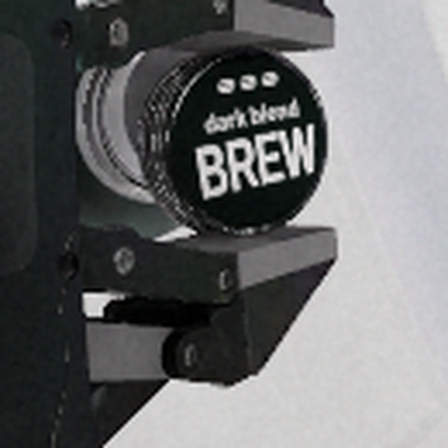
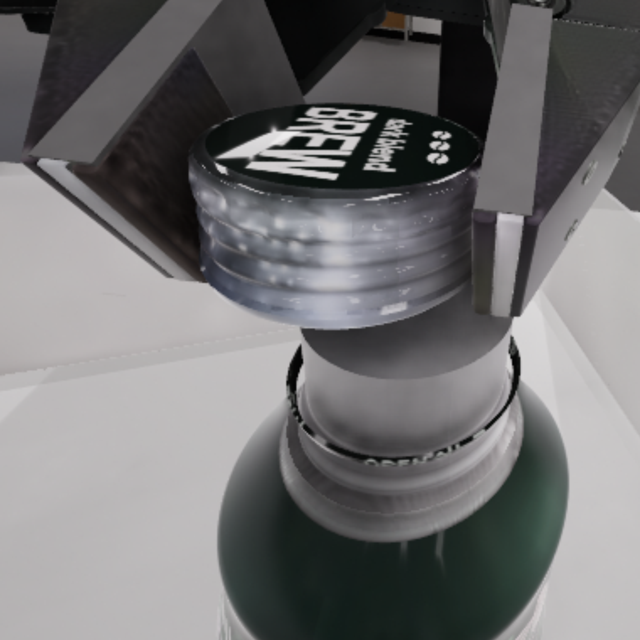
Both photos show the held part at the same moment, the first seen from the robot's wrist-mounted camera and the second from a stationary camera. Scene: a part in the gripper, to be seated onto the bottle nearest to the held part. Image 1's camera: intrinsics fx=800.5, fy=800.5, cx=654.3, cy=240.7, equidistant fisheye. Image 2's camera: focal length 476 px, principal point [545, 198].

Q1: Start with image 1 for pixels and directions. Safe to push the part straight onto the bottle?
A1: Not yet. Shift the part 8 mm up in the image and 1 mm closer to the camera. Then guide it straight on.
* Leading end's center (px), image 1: [217, 142]
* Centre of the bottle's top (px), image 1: [192, 107]
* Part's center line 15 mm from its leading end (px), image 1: [246, 140]
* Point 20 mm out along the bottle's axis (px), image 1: [228, 101]
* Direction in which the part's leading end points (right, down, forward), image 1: [-0.81, -0.08, 0.58]
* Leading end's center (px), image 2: [358, 250]
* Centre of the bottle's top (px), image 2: [413, 299]
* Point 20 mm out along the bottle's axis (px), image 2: [416, 190]
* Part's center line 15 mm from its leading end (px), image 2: [356, 157]
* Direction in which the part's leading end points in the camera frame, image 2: [-0.14, 0.90, 0.42]
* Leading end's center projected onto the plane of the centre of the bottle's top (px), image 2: [360, 300]
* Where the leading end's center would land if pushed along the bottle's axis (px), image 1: [201, 143]
